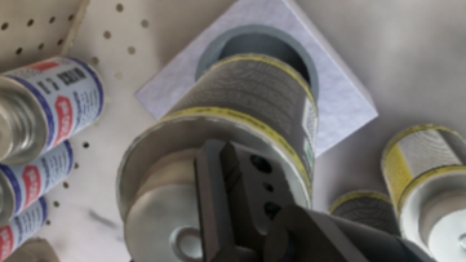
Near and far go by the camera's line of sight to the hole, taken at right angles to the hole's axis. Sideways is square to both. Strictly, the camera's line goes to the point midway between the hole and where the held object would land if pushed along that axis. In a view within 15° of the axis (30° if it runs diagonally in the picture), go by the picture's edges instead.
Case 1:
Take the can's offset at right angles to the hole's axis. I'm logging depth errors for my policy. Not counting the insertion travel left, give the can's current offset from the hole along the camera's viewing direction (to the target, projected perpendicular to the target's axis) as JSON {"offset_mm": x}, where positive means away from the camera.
{"offset_mm": -5.2}

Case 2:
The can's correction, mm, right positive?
-6.6 mm

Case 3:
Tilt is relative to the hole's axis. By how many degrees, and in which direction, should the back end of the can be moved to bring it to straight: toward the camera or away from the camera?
3°, toward the camera

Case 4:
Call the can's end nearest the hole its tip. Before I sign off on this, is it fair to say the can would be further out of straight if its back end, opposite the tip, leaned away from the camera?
Yes

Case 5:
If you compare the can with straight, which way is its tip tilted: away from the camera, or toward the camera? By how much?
Toward the camera, 3 degrees
